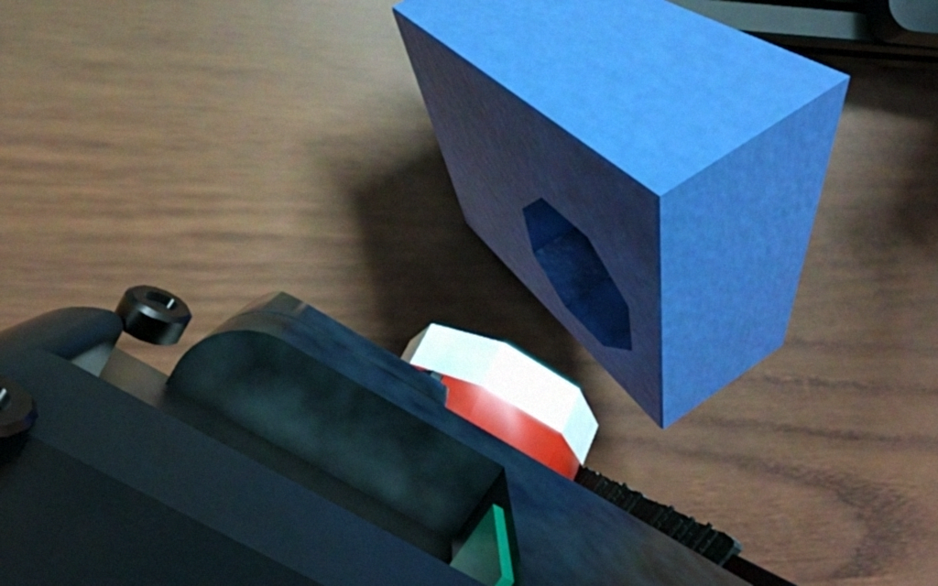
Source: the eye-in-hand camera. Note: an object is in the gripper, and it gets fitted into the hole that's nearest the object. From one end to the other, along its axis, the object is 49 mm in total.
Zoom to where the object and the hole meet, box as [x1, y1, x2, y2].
[320, 0, 900, 580]
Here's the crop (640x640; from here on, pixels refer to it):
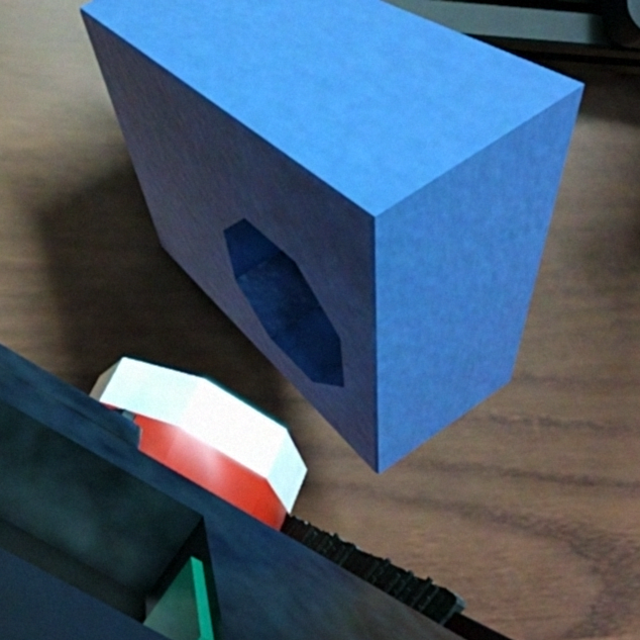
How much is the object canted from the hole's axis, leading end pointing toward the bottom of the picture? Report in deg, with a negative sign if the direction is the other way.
-29
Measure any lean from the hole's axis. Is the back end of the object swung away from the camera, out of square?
No
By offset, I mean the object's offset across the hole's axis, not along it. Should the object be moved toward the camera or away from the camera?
away from the camera
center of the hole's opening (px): (280,305)
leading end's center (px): (200,419)
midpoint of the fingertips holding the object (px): (152,487)
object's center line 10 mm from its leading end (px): (178,466)
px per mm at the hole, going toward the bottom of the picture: 4.5
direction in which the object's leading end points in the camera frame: [0.43, -0.81, 0.39]
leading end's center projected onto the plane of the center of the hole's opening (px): (328,335)
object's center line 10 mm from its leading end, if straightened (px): (156,448)
